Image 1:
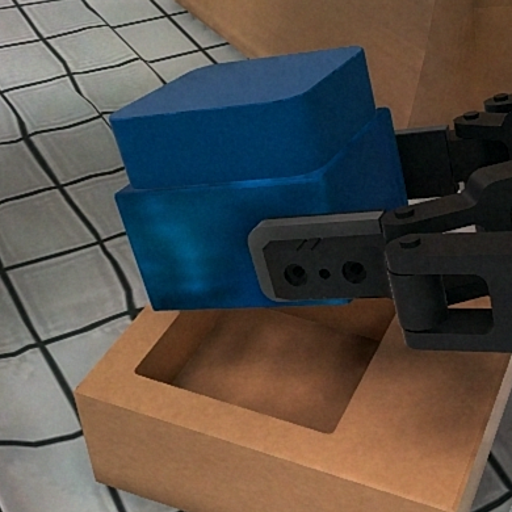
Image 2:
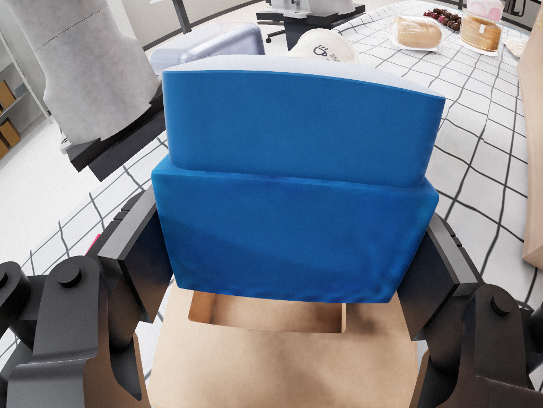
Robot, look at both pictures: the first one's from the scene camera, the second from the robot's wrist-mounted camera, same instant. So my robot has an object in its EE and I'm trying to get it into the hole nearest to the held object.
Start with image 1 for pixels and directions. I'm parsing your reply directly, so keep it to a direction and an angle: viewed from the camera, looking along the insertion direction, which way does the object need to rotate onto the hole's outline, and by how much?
clockwise 4°
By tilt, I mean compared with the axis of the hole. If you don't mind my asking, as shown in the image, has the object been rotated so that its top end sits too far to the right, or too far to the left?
Its top end sits 13° too far to the left.
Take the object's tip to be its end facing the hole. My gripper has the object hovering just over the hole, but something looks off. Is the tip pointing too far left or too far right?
Too far right.
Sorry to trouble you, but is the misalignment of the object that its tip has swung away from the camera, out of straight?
No
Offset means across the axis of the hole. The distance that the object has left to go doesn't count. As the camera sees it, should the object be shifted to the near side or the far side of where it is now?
the near side
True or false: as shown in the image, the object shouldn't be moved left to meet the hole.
False
